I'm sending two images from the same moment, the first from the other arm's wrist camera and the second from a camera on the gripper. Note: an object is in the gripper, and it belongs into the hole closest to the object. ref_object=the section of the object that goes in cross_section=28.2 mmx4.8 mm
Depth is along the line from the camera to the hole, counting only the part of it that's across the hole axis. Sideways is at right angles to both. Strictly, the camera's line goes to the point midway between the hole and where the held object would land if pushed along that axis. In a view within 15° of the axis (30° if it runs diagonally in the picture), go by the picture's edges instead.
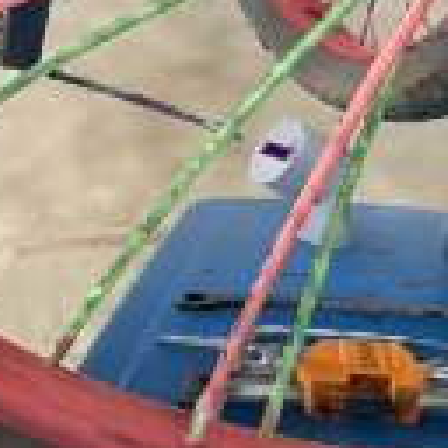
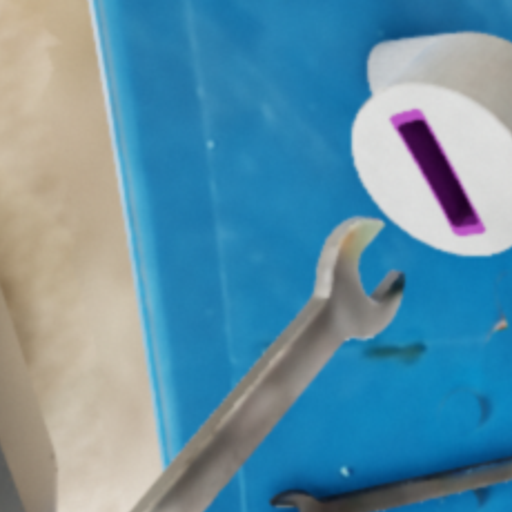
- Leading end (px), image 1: (237, 135)
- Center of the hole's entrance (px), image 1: (276, 151)
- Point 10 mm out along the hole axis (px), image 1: (263, 144)
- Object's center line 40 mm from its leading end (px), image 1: (179, 113)
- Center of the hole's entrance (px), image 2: (439, 174)
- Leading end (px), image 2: (388, 247)
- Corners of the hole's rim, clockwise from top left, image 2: (395, 125), (422, 117), (480, 224), (453, 227)
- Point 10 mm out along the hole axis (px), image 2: (423, 194)
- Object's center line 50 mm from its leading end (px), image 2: (268, 391)
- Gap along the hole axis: 29.7 mm
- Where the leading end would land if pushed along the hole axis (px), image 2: (439, 185)
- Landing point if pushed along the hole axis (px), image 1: (277, 154)

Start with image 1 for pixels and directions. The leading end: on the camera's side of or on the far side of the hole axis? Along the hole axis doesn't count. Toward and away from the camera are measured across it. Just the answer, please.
Camera's side

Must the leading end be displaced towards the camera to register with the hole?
No

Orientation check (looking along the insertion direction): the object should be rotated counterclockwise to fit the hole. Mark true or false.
True

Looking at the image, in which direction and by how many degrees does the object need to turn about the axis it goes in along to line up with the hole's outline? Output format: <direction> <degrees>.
counterclockwise 12

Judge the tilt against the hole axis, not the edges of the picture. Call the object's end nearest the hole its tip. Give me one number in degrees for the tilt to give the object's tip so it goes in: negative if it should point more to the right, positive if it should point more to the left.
+3°
